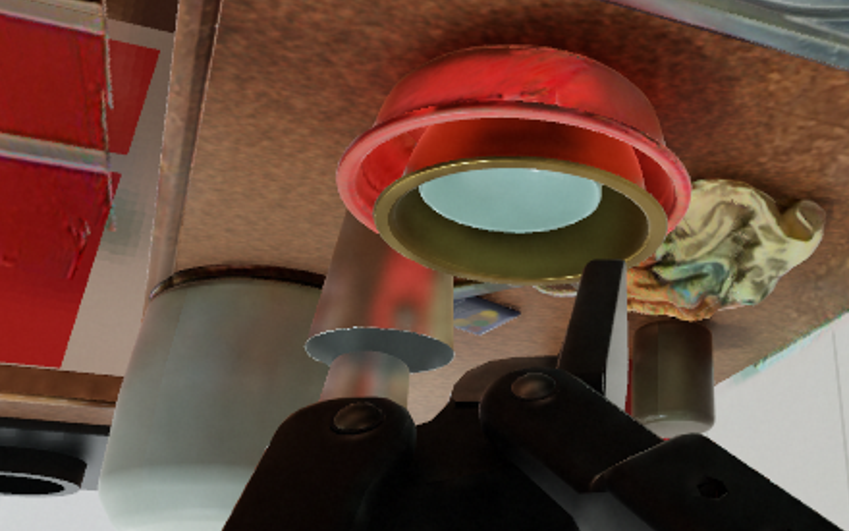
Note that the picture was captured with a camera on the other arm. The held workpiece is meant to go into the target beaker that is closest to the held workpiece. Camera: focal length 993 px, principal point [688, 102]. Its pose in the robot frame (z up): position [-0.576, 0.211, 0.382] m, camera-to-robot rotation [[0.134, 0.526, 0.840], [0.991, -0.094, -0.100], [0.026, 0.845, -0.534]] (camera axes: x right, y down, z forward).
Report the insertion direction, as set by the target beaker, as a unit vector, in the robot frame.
[0.00, 0.00, -1.00]
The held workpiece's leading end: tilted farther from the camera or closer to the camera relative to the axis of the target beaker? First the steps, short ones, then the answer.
If it were straight, the held workpiece would be seen about 73° from end-on
It's seen about 66° from end-on
Its tail end leans 73 - 66 = 7° closer to the camera, so its leading end points farther from the camera
So: Farther
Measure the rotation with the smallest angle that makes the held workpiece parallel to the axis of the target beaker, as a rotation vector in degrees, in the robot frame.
[0, 8, 0]
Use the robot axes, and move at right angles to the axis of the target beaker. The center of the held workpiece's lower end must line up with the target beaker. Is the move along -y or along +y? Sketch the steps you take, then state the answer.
Move right ≈ 5.2 mm, along [0.42, 0.91, 0.00]
Move farther from the camera ≈ -1.4 mm, along [0.91, -0.42, 0.00]
y: 5.2 × 0.91 + -1.4 × -0.42 = 5.3 mm
So: +y
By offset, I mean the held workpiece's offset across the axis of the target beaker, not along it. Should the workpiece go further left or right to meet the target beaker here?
right
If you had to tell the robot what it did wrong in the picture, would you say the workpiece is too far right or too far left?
I'd say it's too far left.
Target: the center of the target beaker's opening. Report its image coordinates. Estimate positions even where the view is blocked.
[380, 352]
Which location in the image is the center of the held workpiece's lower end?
[371, 365]
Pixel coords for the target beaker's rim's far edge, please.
[377, 373]
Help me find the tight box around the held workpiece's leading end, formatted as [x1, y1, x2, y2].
[334, 349, 408, 380]
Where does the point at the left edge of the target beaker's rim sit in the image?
[305, 347]
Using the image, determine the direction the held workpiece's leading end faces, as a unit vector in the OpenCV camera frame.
[-0.01, -0.77, 0.64]
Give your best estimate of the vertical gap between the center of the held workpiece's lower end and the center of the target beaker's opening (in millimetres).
10.3
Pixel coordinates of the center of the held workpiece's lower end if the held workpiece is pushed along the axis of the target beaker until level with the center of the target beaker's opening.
[373, 352]
